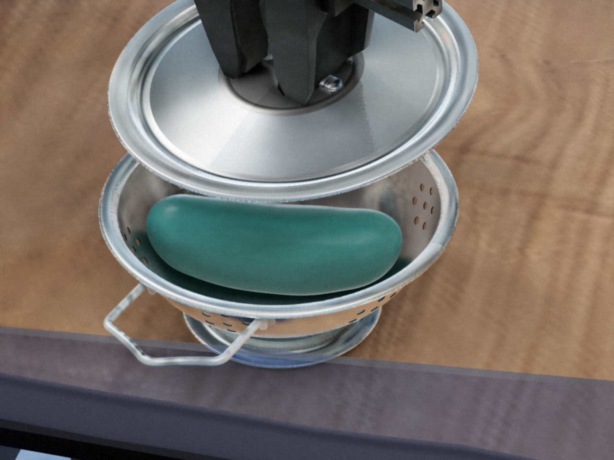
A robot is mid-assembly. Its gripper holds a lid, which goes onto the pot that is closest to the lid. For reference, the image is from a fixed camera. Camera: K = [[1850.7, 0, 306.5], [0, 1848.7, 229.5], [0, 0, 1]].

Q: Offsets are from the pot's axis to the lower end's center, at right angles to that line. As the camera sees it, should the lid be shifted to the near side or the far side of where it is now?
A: the near side
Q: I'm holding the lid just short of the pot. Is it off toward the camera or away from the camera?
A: It's off away from the camera.
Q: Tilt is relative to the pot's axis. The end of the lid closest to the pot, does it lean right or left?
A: It leans right.
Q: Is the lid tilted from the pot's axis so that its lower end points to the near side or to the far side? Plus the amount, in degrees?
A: 6° to the far side
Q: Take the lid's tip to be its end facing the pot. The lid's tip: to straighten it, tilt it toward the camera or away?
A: Toward, by 6°.
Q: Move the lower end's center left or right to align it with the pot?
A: Left
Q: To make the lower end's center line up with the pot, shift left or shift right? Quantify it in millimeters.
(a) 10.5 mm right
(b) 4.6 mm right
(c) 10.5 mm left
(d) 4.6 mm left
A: d
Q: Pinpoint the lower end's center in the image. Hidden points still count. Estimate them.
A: [292, 80]
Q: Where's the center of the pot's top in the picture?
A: [279, 197]
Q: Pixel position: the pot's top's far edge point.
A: [277, 97]
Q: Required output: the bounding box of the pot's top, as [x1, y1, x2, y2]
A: [98, 97, 459, 314]
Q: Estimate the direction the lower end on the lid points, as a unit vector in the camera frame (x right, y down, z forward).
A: [0.11, 0.72, 0.68]
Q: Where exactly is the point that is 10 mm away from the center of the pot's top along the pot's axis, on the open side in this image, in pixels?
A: [278, 168]
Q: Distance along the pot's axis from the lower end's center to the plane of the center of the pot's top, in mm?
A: 34.5 mm
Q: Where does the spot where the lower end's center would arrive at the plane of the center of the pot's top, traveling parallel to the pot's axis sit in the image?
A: [295, 183]
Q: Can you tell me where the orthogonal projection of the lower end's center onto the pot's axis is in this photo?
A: [276, 94]
